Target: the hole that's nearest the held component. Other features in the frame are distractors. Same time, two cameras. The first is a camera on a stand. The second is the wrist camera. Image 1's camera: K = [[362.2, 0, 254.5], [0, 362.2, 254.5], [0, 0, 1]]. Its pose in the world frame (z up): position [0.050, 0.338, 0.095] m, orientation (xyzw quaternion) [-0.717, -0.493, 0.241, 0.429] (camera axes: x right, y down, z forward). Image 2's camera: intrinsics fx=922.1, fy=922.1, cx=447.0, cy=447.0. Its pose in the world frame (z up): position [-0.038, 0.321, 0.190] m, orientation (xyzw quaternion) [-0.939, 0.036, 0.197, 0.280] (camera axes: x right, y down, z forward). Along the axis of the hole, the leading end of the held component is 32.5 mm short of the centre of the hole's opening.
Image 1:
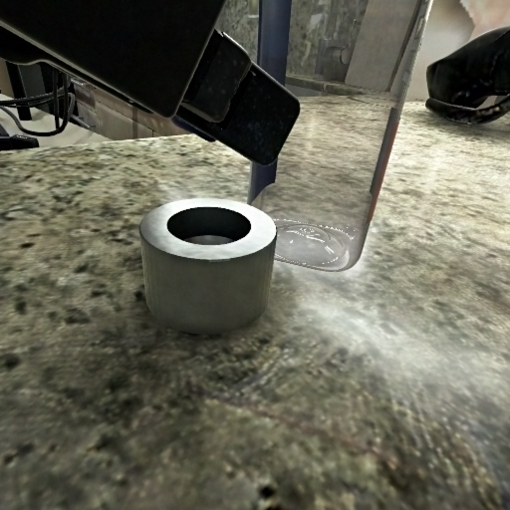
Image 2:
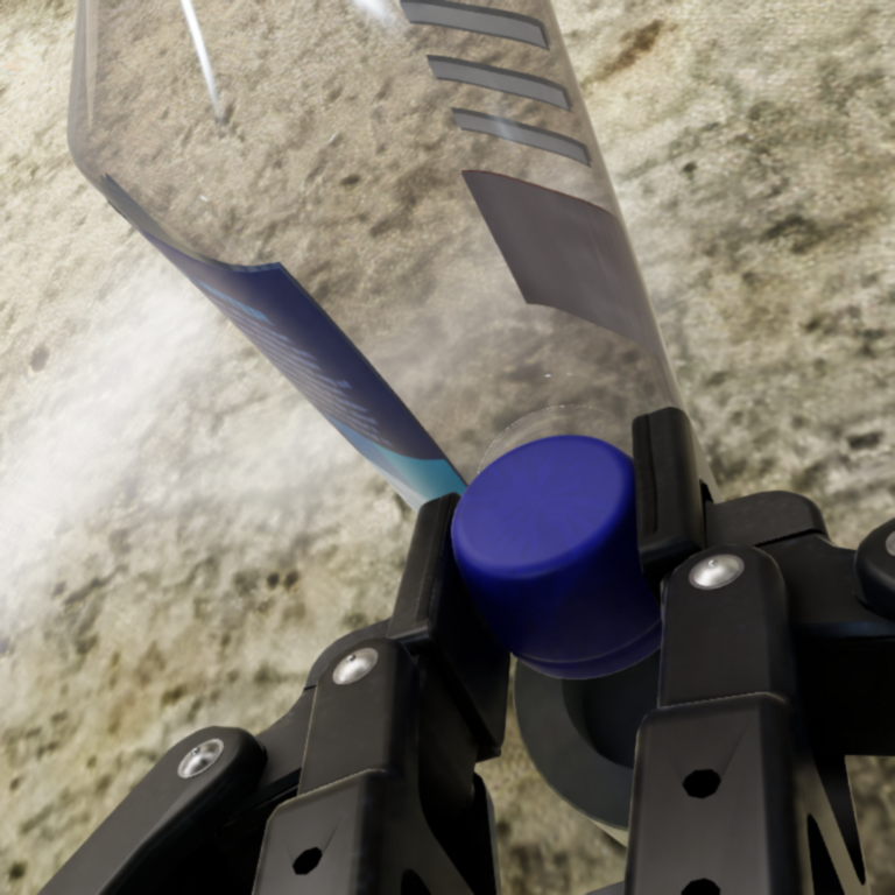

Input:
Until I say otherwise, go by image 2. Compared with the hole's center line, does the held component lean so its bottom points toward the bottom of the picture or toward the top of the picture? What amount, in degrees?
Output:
down, 16°
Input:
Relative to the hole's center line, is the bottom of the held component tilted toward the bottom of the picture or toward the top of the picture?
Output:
down
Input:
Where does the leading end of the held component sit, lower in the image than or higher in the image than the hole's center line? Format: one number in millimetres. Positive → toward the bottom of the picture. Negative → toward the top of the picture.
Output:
-1.5
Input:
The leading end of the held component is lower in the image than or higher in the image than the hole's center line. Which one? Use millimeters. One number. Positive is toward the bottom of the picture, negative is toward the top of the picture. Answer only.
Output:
-1.5
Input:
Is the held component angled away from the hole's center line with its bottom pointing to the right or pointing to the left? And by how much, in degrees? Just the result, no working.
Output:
right, 2°
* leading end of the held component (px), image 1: (214, 136)
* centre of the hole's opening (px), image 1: (210, 224)
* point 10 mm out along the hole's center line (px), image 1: (210, 199)
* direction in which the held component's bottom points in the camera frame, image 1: [-0.30, 0.88, 0.36]
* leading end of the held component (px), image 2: (596, 597)
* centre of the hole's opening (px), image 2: (651, 676)
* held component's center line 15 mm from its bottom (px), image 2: (562, 531)
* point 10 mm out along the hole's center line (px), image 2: (638, 657)
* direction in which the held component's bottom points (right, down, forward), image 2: [0.41, 0.71, 0.58]
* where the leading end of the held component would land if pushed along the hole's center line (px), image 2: (645, 669)
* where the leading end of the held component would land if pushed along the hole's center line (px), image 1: (212, 222)
